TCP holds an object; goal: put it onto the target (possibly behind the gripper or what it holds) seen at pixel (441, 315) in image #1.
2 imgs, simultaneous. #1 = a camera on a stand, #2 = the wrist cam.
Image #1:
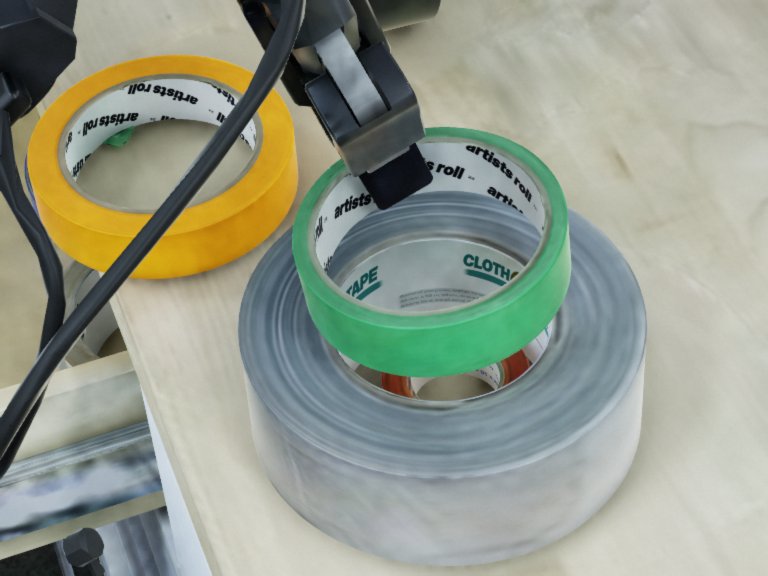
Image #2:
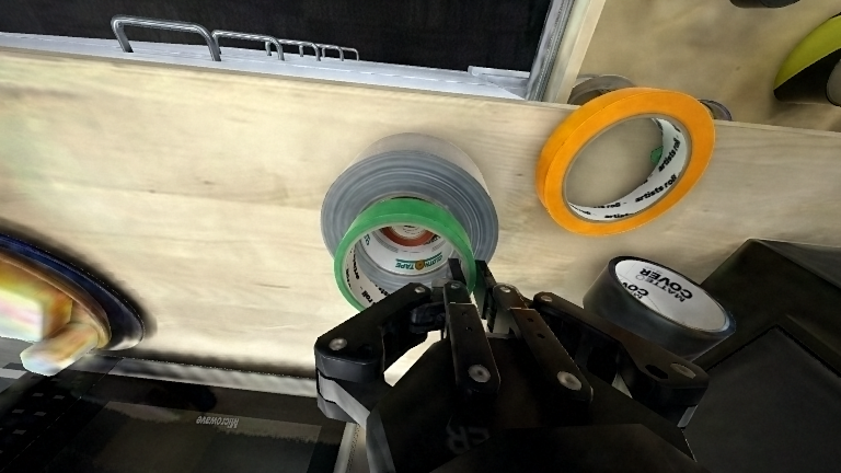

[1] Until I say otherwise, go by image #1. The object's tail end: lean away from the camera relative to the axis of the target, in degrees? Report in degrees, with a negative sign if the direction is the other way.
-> -1

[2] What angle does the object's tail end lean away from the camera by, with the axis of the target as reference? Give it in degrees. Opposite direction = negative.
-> -1

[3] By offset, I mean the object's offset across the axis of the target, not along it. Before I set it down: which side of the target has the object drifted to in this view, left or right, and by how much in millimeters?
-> Left, 1 millimeter

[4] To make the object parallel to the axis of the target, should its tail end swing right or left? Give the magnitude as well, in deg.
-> Right, 5 deg

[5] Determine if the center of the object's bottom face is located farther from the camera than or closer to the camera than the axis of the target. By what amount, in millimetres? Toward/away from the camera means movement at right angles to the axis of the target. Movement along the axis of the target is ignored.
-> Farther, 2 mm

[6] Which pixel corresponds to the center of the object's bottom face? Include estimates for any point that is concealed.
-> (436, 273)

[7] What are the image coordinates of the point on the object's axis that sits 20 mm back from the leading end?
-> (429, 232)

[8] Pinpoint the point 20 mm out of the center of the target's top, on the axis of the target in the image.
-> (440, 275)

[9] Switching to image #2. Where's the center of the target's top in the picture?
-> (408, 240)

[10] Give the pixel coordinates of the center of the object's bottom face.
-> (407, 256)

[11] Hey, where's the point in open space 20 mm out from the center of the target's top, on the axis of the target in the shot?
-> (404, 257)

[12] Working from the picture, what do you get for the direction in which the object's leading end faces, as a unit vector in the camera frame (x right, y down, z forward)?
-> [0.04, -0.50, 0.87]

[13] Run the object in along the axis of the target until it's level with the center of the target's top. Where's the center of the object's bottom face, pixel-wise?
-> (410, 240)

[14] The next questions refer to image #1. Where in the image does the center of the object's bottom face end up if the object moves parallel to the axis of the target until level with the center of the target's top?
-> (437, 311)

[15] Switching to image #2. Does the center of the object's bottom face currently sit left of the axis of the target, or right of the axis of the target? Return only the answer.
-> Right
